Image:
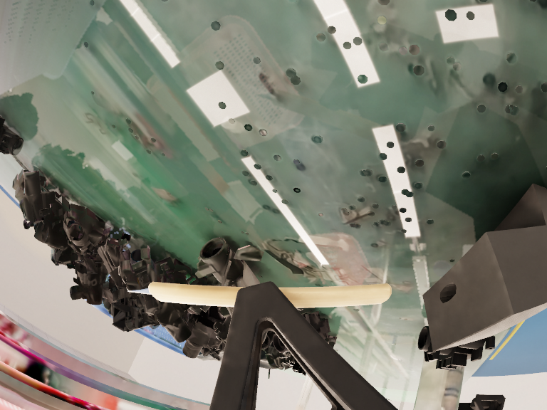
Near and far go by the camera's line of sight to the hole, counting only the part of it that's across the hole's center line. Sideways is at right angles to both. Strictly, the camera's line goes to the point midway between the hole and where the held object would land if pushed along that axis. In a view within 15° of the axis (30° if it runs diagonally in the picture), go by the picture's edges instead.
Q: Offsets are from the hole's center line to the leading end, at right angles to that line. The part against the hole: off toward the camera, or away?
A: away
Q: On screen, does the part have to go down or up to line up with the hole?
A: Down
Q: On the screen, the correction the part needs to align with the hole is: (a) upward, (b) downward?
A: (b) downward
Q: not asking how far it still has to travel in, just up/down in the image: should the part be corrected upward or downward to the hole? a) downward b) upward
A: a
